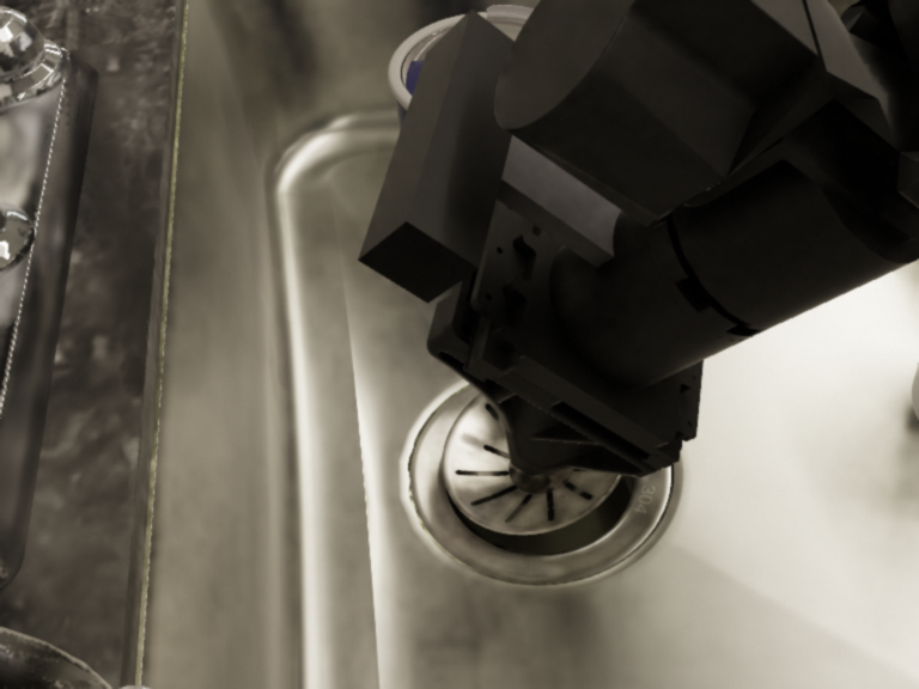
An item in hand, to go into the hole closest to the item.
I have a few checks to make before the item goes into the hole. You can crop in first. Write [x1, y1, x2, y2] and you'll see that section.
[290, 199, 780, 689]
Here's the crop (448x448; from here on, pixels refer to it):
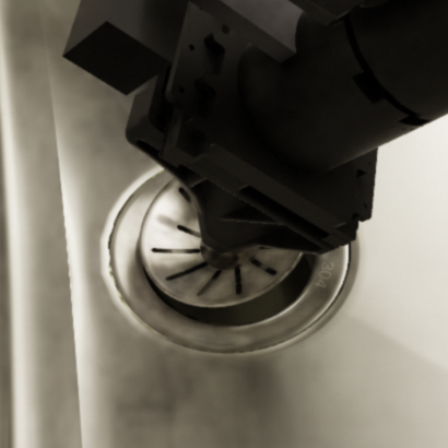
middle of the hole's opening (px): (227, 244)
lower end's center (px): (231, 244)
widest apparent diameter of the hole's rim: 249 px
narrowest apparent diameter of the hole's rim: 204 px
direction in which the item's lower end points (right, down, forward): [0.30, 0.62, 0.73]
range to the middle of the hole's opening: 49.0 cm
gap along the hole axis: 5 mm
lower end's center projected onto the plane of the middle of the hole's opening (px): (231, 251)
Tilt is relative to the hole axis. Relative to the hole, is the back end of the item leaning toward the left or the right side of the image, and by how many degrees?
Toward the left side, 13 degrees
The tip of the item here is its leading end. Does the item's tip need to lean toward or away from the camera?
It needs to lean toward the camera.
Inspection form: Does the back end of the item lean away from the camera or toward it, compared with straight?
The back end leans 2° toward the camera.
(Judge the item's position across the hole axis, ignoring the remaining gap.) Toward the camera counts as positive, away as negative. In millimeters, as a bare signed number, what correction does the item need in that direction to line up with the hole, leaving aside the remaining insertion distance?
-4
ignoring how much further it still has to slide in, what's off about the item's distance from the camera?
it's too close
